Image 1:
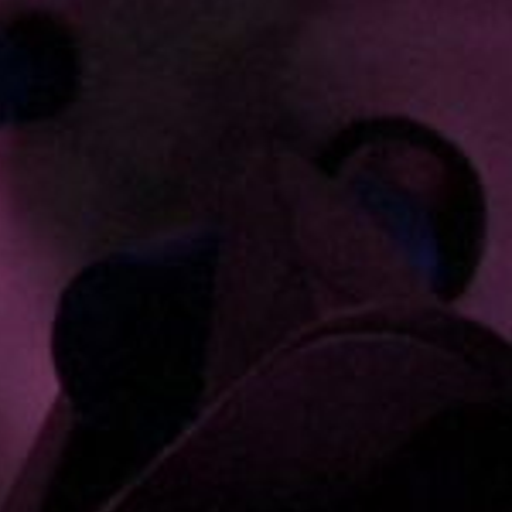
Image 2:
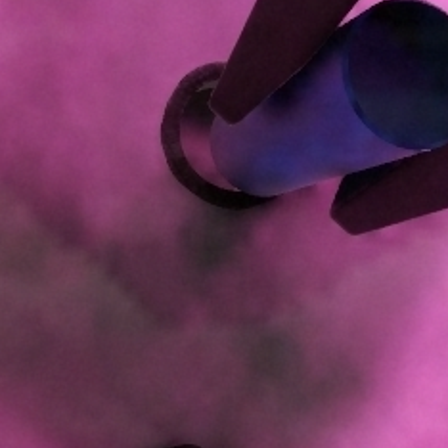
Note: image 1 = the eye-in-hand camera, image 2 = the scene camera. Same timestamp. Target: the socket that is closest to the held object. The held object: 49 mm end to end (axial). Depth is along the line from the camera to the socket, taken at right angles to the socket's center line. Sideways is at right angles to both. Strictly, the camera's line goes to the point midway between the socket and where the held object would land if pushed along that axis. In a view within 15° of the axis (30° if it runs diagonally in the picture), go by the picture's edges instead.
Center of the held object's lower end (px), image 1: [371, 246]
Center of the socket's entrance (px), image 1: [394, 217]
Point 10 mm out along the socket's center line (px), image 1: [357, 235]
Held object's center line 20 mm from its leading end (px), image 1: [287, 282]
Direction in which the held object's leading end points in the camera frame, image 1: [0.43, 0.04, 0.90]
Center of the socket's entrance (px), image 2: [238, 132]
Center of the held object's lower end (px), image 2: [263, 142]
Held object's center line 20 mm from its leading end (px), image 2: [312, 119]
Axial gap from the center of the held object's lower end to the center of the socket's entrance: 1.9 mm
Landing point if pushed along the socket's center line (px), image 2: [258, 144]
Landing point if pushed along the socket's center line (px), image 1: [378, 242]

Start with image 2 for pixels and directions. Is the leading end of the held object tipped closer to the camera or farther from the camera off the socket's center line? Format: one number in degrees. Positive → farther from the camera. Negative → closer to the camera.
2

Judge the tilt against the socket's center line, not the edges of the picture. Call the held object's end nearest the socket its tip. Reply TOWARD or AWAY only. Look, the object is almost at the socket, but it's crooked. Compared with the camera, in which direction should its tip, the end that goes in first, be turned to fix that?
TOWARD

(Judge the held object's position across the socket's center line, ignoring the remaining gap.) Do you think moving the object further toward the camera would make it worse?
No

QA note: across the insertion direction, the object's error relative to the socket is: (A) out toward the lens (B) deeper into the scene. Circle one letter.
B
